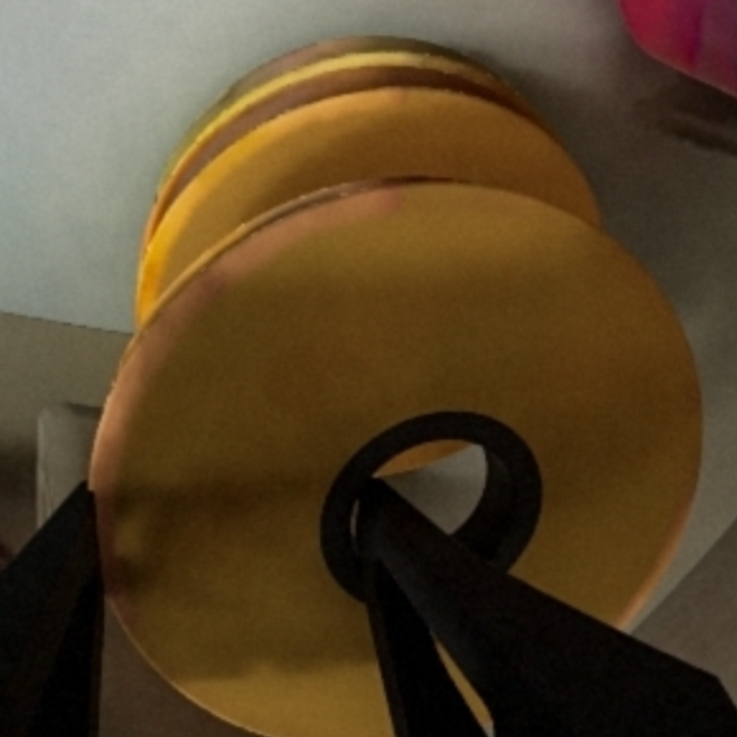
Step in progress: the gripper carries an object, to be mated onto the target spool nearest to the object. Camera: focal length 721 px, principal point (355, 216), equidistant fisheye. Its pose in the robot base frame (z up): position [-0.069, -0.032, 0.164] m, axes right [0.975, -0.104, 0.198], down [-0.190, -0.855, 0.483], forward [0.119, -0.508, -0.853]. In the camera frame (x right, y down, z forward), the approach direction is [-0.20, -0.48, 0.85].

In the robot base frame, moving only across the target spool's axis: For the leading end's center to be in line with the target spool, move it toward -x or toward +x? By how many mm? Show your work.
Move to the right ≈ 6.7 mm, along [0.98, 0.17, 0.00]
Move away from the viewer ≈ -1.0 mm, along [0.17, -0.98, 0.00]
x: 6.7 × 0.98 + -1.0 × 0.17 = 6.4 mm
So: +x, 6.4 mm

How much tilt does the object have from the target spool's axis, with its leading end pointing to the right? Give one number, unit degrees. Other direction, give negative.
-9

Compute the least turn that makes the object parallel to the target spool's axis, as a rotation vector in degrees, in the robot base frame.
[23, -6, 0]

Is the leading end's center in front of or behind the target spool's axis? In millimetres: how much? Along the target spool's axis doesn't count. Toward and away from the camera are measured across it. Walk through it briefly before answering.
Leading end at (411, 483), target spool at (385, 320)
Gap along the axis ≈ 49.2 mm
Pushed straight on, it lands at (361, 332)
Its miss has a component of 3.0 px away from the viewer
Scale that way ≈ 3.07 px/mm
Offset = 3.0 / 3.07 = 1.0 mm
So: Behind, 1.0 mm

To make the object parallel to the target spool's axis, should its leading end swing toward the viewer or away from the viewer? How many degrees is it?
Toward, 22°

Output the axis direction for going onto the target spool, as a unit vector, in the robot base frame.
[0.00, 0.00, -1.00]
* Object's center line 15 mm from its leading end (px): (437, 518)
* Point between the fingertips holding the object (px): (231, 505)
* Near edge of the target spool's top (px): (310, 101)
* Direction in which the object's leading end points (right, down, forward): [-0.23, -0.09, 0.97]
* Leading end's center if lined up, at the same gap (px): (442, 469)
